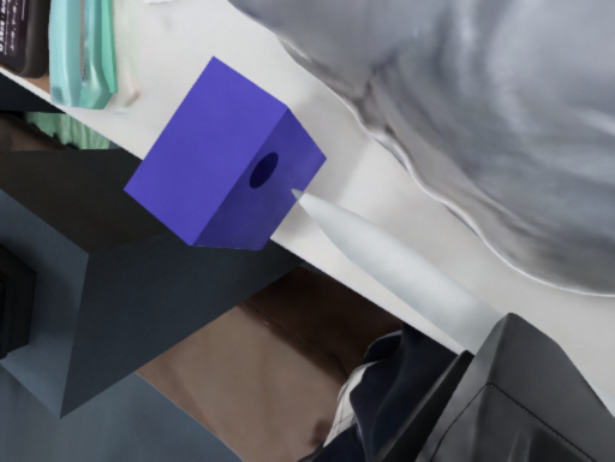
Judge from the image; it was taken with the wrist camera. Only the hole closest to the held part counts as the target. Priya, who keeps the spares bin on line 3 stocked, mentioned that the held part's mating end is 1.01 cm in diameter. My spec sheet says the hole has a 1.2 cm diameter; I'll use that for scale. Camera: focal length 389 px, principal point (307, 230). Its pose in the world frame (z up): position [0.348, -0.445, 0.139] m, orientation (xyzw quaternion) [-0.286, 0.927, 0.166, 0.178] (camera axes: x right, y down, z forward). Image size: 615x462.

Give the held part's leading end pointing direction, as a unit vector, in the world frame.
[1.00, 0.00, 0.00]
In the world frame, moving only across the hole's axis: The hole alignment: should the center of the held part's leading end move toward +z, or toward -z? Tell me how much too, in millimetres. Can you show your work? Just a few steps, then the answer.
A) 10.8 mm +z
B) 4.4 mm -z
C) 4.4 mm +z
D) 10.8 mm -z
Move toward the bottom of the picture ≈ 0.4 mm, along [0.00, 0.93, 0.36]
Move away from the viewer ≈ 11.8 mm, along [0.00, 0.36, -0.93]
z: 0.4 × 0.36 + 11.8 × -0.93 = -10.8 mm
Answer: D
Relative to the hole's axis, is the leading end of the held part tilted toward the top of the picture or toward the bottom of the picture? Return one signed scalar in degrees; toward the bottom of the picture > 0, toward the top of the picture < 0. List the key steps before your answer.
Leading end at (291, 189)
50 mm back along its center line: (471, 323)
If it were straight, that would be at (472, 322)
The difference has a component of 0.9 px toward the bottom of the picture
At about 4.73 px/mm, that's 0.9 / 4.73 = 0.2 mm
Its rear end leans asin(0.2 / 50) = 0° that way
Answer: 0
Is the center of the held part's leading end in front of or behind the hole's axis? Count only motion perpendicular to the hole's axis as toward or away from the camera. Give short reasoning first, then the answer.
Leading end at (291, 189), hole at (264, 170)
Gap along the axis ≈ 13.9 mm
Pushed straight in, it lands at (249, 158)
Its miss has a component of 19.4 px toward the viewer
Scale that way ≈ 1.64 px/mm
Offset = 19.4 / 1.64 = 11.8 mm
Answer: In front
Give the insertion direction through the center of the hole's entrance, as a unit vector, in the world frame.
[1.00, 0.00, 0.00]
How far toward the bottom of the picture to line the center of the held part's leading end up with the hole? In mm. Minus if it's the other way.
0.4
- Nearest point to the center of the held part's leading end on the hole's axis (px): (302, 199)
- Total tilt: 0°
